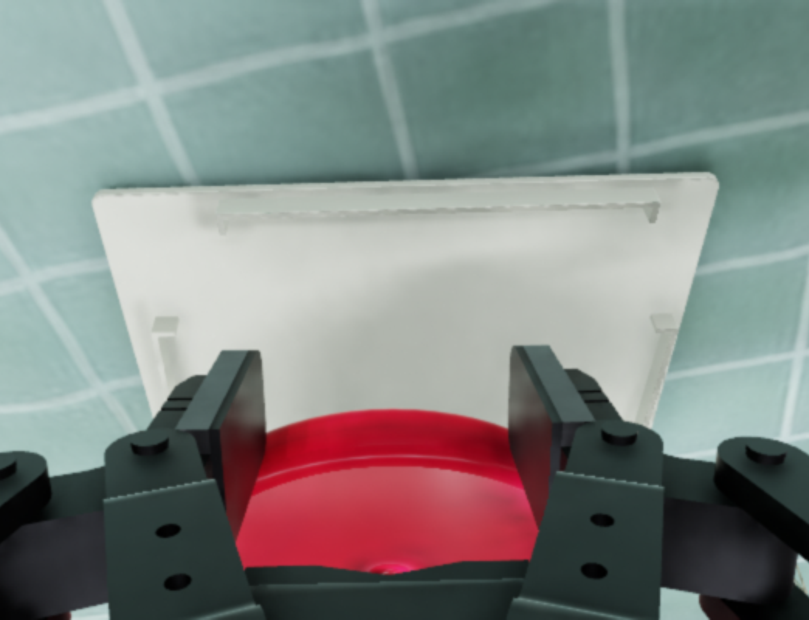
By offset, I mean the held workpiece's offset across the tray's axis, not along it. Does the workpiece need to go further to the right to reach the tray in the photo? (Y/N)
Y
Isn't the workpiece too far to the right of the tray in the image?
No
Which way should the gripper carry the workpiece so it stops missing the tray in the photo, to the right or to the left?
It should carry it to the right.
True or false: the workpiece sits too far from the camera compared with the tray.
True
